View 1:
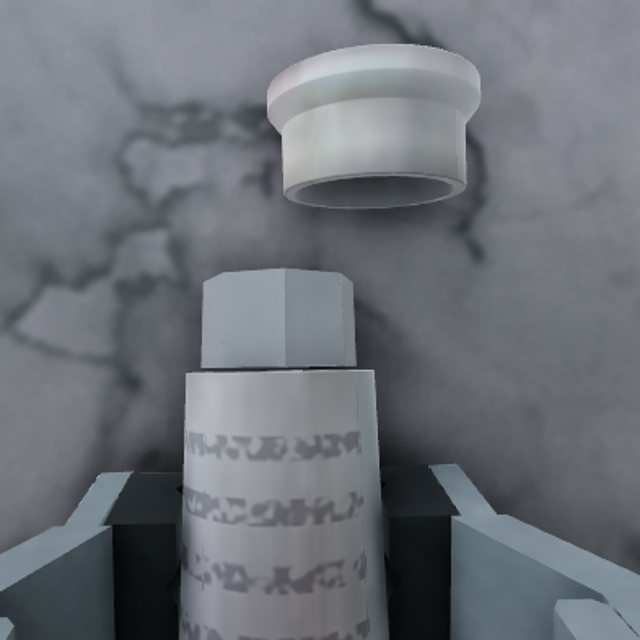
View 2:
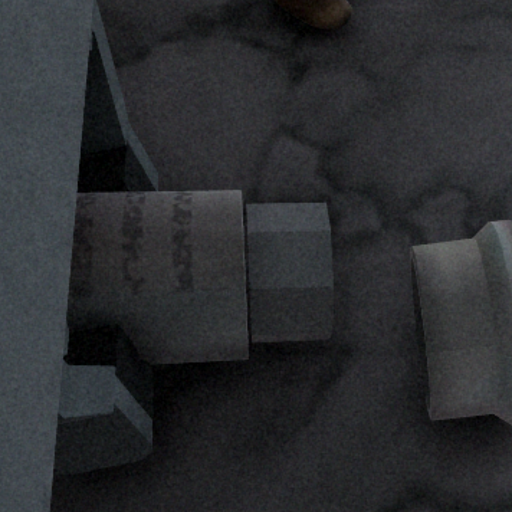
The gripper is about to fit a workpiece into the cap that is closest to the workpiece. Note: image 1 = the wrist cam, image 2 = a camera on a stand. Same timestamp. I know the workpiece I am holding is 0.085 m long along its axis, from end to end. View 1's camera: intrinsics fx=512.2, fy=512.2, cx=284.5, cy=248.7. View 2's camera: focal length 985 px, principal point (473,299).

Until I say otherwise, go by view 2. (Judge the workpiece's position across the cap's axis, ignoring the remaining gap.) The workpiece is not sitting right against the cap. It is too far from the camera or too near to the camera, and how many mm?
Too far from the camera, by 9 mm.
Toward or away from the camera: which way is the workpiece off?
Away from the camera
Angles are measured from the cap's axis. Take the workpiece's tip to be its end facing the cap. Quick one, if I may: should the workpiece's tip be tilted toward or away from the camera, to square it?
Toward
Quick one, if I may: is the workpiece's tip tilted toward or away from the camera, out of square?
Away
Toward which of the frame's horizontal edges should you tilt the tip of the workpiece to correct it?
Toward the top edge
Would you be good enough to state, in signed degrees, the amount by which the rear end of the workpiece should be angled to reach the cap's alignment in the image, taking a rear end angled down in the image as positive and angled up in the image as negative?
+4°
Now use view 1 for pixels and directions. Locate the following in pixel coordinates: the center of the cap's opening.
(372,194)
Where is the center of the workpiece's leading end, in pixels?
(278,281)
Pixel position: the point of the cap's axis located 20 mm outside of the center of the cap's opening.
(375,318)
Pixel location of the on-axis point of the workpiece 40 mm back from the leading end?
(282,558)
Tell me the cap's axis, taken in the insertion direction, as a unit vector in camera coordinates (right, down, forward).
[-0.01, -1.00, 0.09]
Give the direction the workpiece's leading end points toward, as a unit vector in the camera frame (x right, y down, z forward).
[-0.02, -0.97, 0.23]
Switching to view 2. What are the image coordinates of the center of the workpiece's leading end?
(328,272)
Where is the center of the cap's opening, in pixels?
(420,333)
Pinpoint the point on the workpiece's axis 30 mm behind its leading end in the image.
(146,278)
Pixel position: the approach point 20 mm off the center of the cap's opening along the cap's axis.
(298,348)
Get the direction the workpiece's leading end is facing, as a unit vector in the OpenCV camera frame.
[0.97, -0.04, 0.22]
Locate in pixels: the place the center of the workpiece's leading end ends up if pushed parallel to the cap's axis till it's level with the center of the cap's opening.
(409,262)
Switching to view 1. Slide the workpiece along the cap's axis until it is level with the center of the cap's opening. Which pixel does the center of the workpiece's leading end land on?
(278,195)
